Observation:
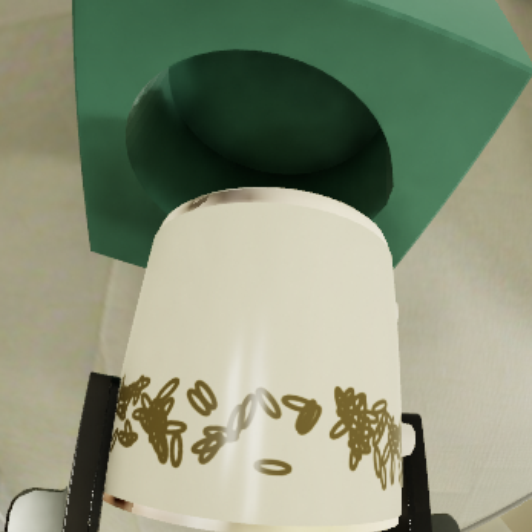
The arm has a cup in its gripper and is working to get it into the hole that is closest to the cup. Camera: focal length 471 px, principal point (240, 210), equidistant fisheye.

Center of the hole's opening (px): (255, 171)
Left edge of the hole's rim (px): (125, 142)
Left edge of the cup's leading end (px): (164, 230)
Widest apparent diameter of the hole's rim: 273 px
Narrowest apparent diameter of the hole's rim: 198 px
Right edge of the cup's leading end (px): (378, 257)
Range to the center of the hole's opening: 11.5 cm
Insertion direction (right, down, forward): [0.21, -0.73, 0.65]
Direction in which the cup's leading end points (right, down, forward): [0.10, -0.86, 0.51]
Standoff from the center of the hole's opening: 6.1 mm
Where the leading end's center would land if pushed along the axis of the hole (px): (276, 227)
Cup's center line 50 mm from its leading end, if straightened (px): (232, 428)
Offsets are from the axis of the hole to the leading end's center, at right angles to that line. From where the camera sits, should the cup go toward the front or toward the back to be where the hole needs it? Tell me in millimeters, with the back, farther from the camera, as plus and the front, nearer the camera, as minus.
-18.8 mm
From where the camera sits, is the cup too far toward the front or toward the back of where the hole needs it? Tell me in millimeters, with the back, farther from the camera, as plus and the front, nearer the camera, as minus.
+18.8 mm
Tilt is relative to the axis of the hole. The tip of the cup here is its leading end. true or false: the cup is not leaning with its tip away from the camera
true
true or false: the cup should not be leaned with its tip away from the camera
false
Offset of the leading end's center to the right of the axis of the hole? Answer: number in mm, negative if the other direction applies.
8.7
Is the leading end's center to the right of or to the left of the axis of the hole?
Right
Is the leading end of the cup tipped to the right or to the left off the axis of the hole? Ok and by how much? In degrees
Left, 7°
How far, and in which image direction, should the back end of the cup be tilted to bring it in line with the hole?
7° to the left
